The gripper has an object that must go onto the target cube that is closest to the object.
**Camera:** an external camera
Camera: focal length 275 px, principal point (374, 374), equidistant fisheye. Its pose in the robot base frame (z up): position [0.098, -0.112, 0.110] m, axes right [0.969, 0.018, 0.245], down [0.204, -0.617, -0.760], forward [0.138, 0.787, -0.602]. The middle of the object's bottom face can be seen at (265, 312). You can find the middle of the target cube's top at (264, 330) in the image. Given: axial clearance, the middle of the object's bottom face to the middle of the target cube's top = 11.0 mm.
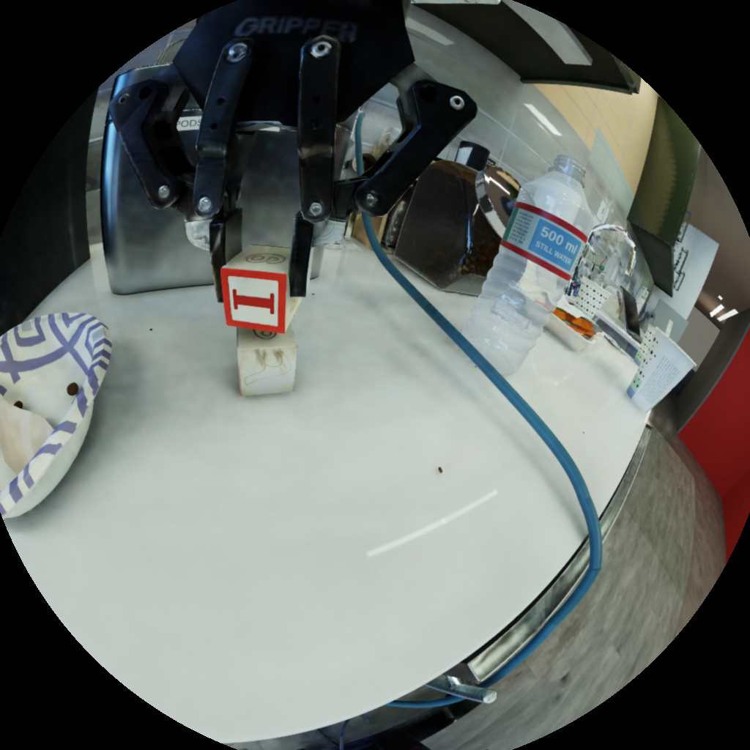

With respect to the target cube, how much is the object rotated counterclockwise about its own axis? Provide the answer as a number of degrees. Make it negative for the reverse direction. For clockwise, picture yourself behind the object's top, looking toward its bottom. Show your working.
Across its bottom, its midline runs from (239, 308) to (293, 316)
Matched to the target cube, that would run from (236, 315) to (294, 309)
So it's rolled about 25° clockwise
Final answer: -25

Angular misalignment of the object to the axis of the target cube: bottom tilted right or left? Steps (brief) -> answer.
Bottom at (265, 312)
20 mm back along its center line: (265, 275)
If it were straight, that would be at (268, 274)
The difference has a component of 3.1 px left
At about 2.12 px/mm, that's 3.1 / 2.12 = 1.5 mm
Its top leans asin(1.5 / 20) = 4° that way, so its bottom points right
Final answer: right

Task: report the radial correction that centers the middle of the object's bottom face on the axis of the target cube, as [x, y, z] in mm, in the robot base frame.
[-0.1, 0.0, 0.0]

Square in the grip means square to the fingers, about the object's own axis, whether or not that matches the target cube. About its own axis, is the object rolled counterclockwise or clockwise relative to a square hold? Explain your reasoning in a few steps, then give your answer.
Across its bottom, its midline runs from (239, 308) to (293, 316)
Square in the fingers, that would run from (238, 310) to (294, 313)
So it's rolled about 9° clockwise
Final answer: clockwise

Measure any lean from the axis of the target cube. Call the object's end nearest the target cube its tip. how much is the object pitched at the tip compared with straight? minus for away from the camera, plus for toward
-5°

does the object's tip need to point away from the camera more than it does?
no

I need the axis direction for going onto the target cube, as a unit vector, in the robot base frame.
[0.00, 0.00, -1.00]
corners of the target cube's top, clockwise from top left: (236, 317), (289, 316), (298, 346), (236, 349)
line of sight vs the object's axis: 57°
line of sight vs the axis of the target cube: 58°
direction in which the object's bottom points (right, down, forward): [-0.20, 0.70, 0.69]
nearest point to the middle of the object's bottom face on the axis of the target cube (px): (265, 312)
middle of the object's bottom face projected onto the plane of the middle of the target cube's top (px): (265, 330)
